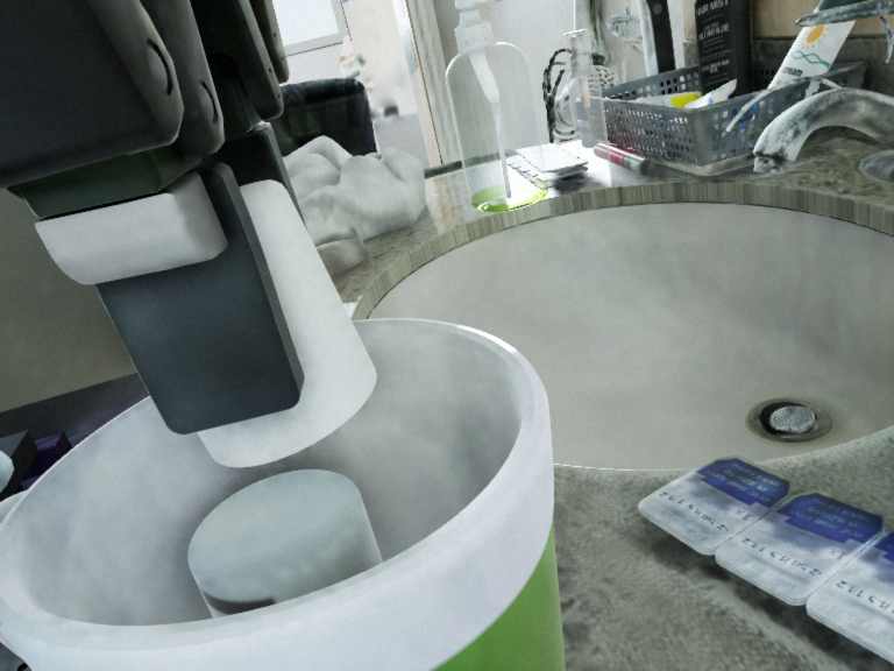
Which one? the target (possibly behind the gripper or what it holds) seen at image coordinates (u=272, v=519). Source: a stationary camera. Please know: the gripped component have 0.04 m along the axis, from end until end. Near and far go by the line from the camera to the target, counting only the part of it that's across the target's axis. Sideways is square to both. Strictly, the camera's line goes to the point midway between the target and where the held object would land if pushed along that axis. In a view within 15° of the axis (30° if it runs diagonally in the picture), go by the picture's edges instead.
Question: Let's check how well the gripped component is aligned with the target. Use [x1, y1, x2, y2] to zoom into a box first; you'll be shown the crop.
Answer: [100, 221, 550, 671]
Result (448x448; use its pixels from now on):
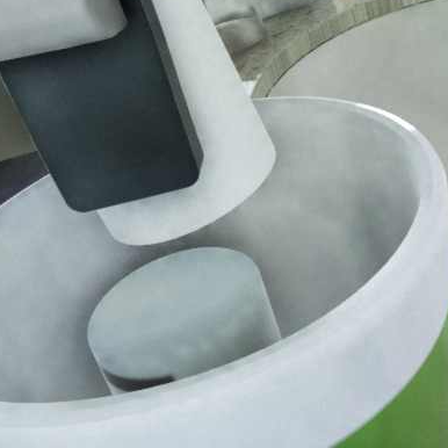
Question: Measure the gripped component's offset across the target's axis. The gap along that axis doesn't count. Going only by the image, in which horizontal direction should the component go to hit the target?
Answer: Leftward
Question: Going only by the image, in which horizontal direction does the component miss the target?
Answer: Rightward
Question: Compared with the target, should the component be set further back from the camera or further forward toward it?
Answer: Further forward
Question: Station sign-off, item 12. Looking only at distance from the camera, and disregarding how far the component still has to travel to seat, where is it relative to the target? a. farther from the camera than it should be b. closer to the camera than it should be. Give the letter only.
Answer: a
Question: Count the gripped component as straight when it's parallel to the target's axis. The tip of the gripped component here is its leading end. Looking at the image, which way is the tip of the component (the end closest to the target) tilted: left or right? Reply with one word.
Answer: right
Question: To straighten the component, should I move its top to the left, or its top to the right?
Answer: Top to the right
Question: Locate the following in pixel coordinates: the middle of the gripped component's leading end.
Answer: (193, 186)
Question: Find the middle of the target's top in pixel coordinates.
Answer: (172, 297)
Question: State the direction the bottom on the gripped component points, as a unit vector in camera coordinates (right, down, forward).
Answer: [0.36, 0.85, 0.40]
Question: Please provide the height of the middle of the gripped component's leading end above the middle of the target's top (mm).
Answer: 19
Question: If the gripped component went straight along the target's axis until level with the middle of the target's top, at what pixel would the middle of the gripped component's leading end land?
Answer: (222, 268)
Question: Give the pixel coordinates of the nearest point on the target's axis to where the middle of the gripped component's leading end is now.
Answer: (138, 214)
